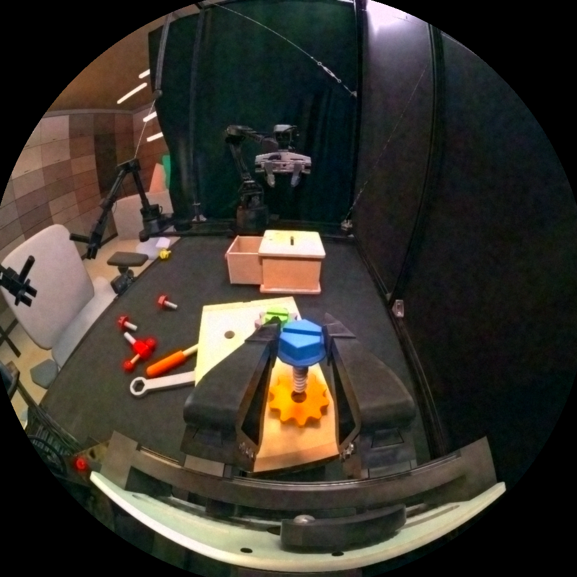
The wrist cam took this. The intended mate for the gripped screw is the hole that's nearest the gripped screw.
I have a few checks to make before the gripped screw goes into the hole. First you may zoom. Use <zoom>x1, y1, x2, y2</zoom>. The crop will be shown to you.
<zoom>240, 320, 340, 420</zoom>
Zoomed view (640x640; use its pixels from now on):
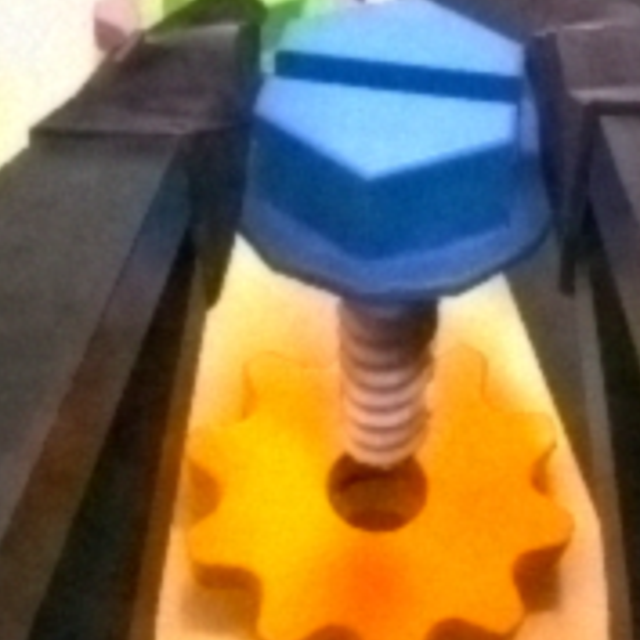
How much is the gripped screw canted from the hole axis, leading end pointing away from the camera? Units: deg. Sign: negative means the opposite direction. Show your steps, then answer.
Leading end at (384, 432)
50 mm back along its center line: (391, 144)
If it were straight, that would be at (424, 194)
The difference has a component of 48.0 px further from the camera
At about 7.99 px/mm, that's 48.0 / 7.99 = 6.0 mm
Its top leans asin(6.0 / 50) = 7° that way, so its leading end points nearer to the camera
=> -7
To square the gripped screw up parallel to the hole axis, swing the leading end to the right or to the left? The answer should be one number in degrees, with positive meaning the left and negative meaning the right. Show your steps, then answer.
Leading end at (384, 432)
50 mm back along its center line: (391, 144)
If it were straight, that would be at (424, 194)
The difference has a component of 41.0 px to the left
At about 10.34 px/mm, that's 41.0 / 10.34 = 4.0 mm
Its top leans asin(4.0 / 50) = 5° that way, so its leading end points to the right
=> 5
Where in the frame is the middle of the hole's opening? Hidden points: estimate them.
(377, 487)
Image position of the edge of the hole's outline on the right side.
(427, 495)
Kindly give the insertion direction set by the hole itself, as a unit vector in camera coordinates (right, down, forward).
[-0.03, 0.81, 0.58]
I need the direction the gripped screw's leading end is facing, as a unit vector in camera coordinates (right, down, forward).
[0.02, 0.88, 0.47]
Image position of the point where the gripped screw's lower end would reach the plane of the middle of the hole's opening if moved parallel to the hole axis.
(374, 487)
